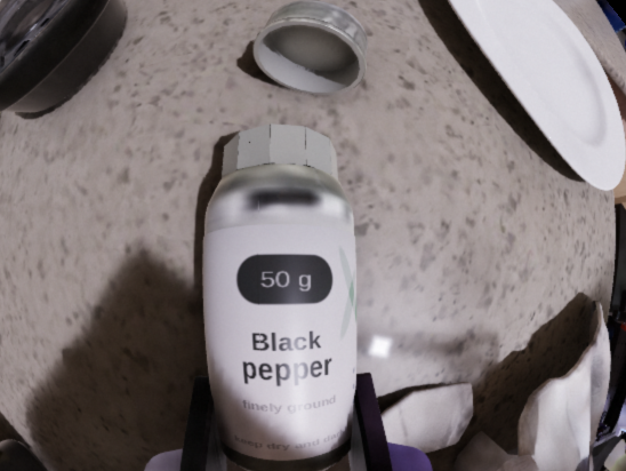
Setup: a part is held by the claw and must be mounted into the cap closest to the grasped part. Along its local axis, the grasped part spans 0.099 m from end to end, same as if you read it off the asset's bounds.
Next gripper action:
Swing the part's tail end 14° left and 7° to the far side, pivoting on its leading end. Shift the part 4.5 mm to the near side. Then slide it straight in.
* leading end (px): (279, 155)
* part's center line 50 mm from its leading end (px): (281, 311)
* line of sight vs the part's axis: 61°
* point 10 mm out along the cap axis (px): (301, 80)
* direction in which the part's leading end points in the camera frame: [-0.02, -0.99, 0.13]
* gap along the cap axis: 39.2 mm
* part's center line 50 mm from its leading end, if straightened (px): (241, 305)
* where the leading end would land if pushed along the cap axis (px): (306, 69)
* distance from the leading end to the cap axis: 4.5 mm
